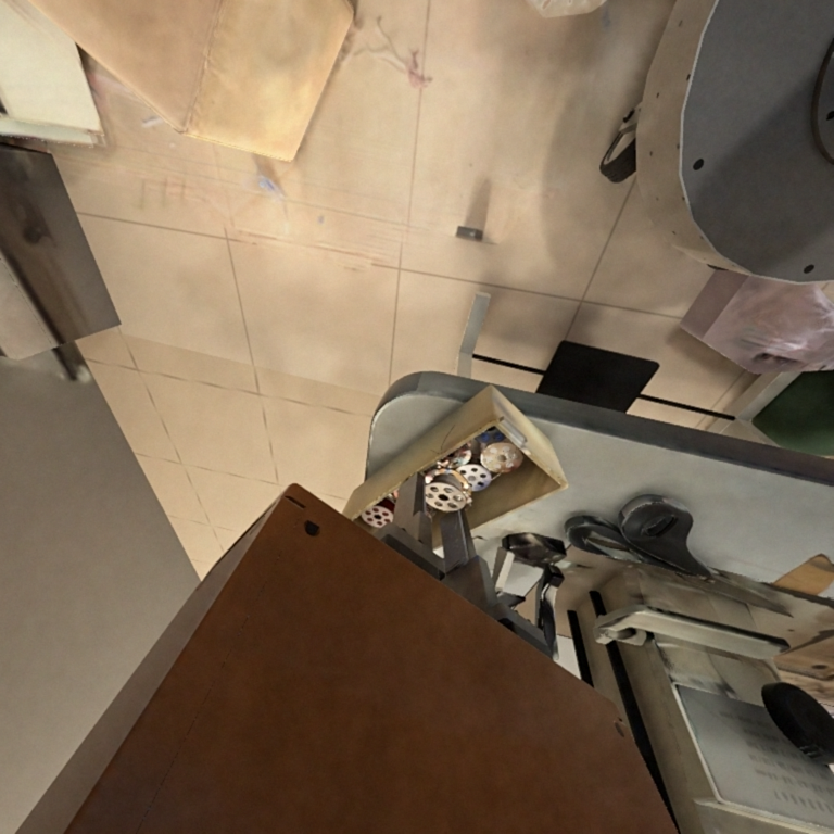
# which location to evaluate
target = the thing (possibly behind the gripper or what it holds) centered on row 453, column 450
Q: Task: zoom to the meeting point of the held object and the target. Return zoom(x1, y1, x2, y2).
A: zoom(400, 410, 510, 520)
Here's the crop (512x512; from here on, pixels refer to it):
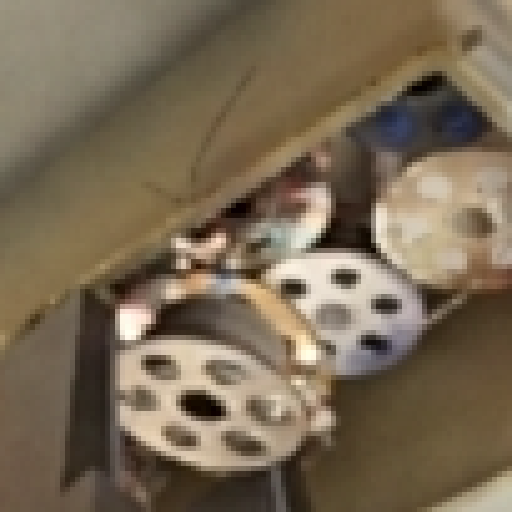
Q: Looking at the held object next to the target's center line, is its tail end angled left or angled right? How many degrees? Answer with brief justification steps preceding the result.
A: Leading end at [218, 334]
10 mm back along its center line: [202, 399]
If it were straight, that would be at [212, 395]
The difference has a component of 9.1 px left
At about 8.19 px/mm, that's 9.1 / 8.19 = 1.1 mm
Its tail end leans asin(1.1 / 10) = 6° that way, so its leading end points right
Answer: 6° left
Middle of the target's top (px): [236, 200]
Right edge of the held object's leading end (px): [320, 357]
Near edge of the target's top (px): [244, 126]
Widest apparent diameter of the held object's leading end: 206 px
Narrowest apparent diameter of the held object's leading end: 125 px
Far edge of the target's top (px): [229, 268]
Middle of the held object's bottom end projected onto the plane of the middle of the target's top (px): [231, 210]
